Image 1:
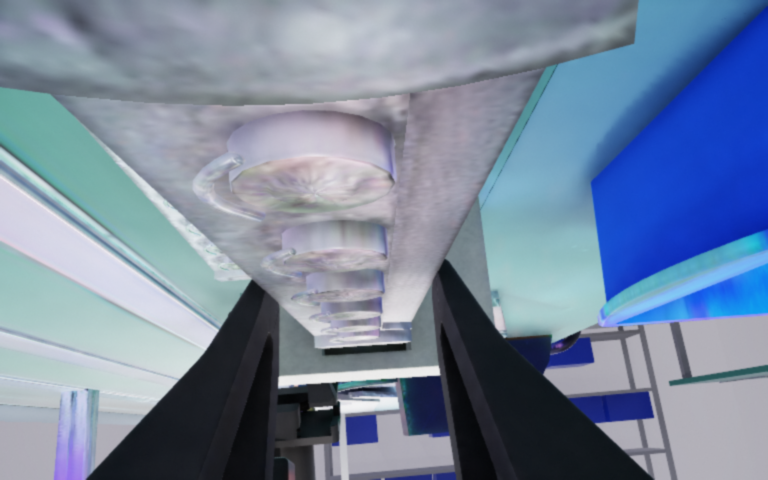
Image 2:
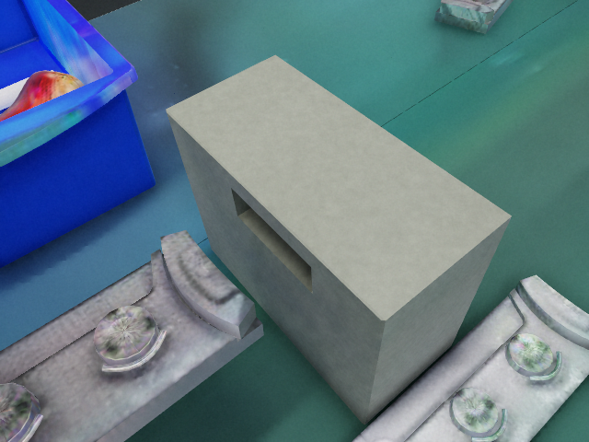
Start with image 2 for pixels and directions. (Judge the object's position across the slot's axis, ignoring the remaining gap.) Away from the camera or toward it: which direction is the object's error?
Toward the camera.
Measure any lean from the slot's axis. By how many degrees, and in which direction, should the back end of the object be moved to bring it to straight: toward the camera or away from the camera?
4.1°, away from the camera
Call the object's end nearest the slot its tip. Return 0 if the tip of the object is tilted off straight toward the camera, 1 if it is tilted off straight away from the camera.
1
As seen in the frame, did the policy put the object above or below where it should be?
Below
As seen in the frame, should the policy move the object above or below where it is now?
Above
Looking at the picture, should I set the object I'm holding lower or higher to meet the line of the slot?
higher
